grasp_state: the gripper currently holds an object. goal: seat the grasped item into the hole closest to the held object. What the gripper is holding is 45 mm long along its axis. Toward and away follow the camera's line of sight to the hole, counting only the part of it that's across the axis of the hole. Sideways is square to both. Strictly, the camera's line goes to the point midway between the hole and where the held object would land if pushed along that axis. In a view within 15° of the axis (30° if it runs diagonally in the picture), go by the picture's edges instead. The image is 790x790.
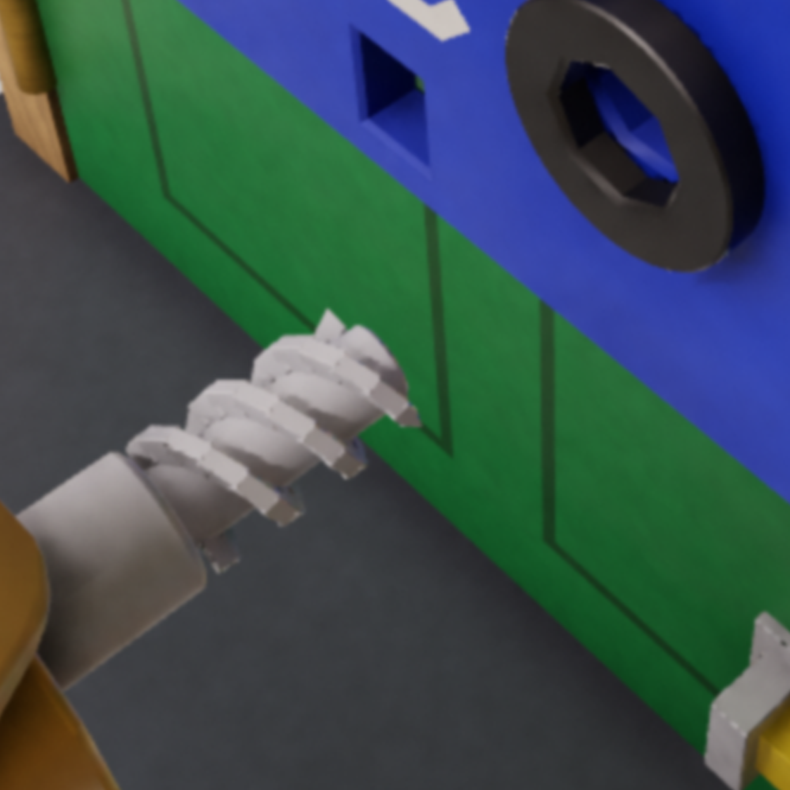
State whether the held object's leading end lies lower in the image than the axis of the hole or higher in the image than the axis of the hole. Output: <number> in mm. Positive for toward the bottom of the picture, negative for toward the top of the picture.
+3.3

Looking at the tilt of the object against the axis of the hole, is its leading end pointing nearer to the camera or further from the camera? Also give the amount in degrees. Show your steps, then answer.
Leading end at (383, 360)
20 mm back along its center line: (122, 544)
If it were straight, that would be at (129, 546)
The difference has a component of 6.4 px further from the camera
At about 3.52 px/mm, that's 6.4 / 3.52 = 1.8 mm
Its tail end leans asin(1.8 / 20) = 5° that way, so its leading end points nearer to the camera
Answer: nearer, 5°
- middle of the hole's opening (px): (612, 138)
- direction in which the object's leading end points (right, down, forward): [0.72, -0.49, 0.48]
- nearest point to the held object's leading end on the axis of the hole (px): (354, 321)
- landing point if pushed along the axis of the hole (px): (639, 173)
